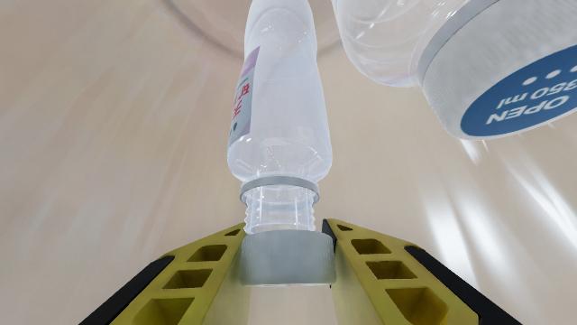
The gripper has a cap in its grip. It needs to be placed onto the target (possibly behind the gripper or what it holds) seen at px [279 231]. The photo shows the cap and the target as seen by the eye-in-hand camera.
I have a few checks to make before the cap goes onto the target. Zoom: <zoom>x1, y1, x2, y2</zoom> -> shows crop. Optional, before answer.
<zoom>200, 150, 370, 320</zoom>
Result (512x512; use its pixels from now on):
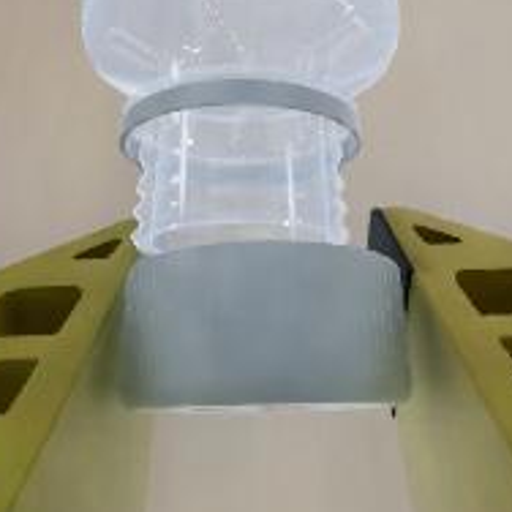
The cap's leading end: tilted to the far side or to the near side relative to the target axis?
Far side
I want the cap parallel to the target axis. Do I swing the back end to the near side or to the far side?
Far side
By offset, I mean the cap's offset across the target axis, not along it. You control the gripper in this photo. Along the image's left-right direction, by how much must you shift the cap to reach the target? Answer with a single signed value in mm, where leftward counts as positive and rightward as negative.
+3 mm
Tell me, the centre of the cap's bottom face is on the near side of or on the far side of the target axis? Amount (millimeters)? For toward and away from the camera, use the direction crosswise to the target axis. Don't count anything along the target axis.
Far side, 1 mm
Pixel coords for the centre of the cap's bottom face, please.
[263, 276]
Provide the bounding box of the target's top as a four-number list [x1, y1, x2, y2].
[130, 221, 349, 266]
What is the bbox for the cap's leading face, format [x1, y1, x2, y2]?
[129, 240, 399, 300]
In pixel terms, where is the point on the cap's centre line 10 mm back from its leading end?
[265, 363]
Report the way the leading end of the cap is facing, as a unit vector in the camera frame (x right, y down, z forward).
[-0.02, -0.83, 0.56]
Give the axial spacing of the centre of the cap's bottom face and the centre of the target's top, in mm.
4 mm
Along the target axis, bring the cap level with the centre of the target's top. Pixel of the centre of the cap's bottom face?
[263, 247]
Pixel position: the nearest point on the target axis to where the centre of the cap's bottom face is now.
[240, 275]
